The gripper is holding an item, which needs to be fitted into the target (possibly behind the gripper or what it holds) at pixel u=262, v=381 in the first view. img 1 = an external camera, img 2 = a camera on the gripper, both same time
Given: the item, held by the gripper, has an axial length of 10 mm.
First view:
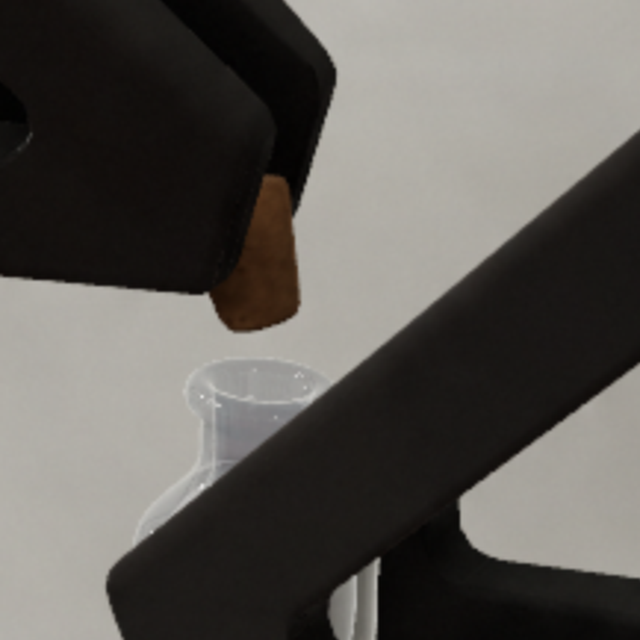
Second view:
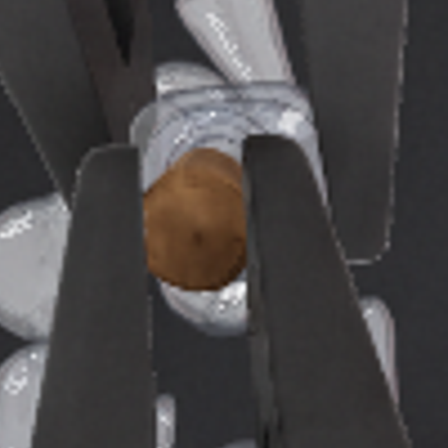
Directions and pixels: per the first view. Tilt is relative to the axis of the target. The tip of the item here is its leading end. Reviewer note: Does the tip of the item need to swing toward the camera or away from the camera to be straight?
The tip needs to swing 10° away from the camera.
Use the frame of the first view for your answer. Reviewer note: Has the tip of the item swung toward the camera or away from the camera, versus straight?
The tip has swung 10° toward the camera.
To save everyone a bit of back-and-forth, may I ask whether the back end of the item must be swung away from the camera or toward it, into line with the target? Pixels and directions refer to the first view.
Toward
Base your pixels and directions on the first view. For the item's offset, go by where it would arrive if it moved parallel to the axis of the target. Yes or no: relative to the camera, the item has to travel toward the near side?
No
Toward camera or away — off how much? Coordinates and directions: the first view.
0.6 mm toward the camera.
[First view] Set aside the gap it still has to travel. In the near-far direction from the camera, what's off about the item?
It's too near the camera.
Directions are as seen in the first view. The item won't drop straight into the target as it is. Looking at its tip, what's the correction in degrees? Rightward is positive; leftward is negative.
-18°
